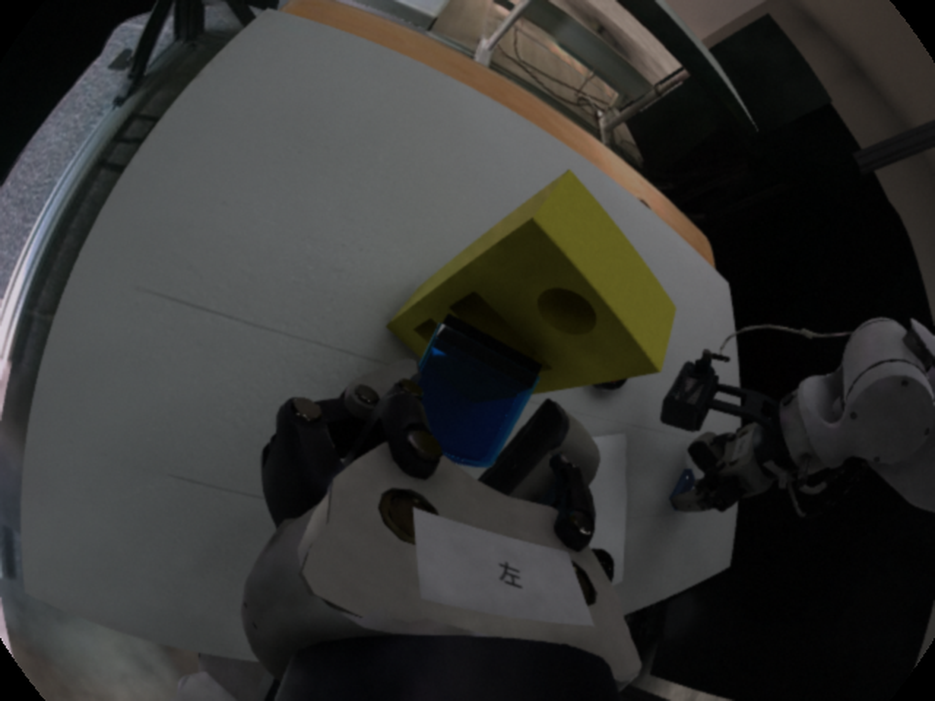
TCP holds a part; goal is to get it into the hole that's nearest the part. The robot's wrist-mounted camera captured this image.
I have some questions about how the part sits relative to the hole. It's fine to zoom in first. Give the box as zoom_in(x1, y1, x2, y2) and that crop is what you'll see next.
zoom_in(360, 260, 590, 490)
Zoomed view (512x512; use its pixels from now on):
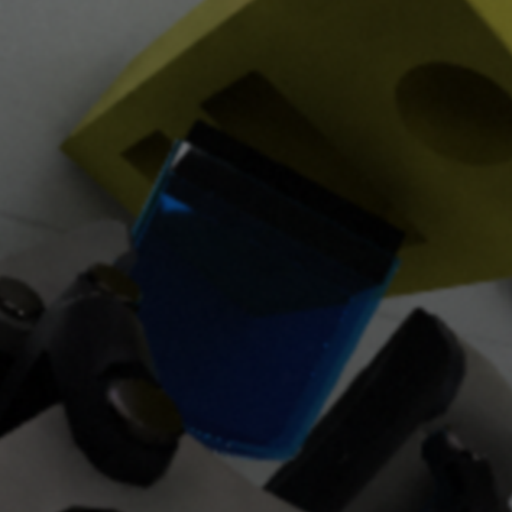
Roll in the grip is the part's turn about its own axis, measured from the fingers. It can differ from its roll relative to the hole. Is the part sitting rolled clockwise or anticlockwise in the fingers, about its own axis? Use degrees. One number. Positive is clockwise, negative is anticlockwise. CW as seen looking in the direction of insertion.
-8
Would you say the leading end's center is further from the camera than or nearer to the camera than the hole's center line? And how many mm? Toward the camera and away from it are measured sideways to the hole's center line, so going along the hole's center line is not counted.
Nearer, 3 mm
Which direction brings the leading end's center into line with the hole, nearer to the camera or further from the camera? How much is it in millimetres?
Further, 3 mm
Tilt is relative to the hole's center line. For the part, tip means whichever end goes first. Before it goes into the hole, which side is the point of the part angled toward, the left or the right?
It's angled toward the left.
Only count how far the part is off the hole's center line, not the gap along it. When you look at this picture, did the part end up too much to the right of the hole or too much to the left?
left
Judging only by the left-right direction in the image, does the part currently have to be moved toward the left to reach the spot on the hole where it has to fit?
No
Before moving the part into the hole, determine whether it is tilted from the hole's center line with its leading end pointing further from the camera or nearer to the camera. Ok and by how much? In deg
Nearer, 12°
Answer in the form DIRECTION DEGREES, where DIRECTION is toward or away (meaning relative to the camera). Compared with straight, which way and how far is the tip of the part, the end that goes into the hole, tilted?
toward 12
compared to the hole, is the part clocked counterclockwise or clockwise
counterclockwise
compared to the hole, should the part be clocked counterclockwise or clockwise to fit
clockwise
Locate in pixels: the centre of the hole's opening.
[312, 172]
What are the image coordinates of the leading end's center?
[294, 184]
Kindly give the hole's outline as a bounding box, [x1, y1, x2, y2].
[196, 68, 429, 258]
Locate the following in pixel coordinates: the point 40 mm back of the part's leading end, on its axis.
[203, 361]
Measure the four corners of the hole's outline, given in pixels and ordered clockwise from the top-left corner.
[196, 104], [256, 68], [429, 241], [358, 258]
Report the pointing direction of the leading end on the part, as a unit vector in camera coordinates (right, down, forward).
[0.45, -0.85, 0.28]
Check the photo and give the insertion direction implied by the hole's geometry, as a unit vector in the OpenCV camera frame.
[0.49, -0.74, 0.47]
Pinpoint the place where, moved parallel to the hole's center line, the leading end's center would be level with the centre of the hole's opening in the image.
[308, 160]
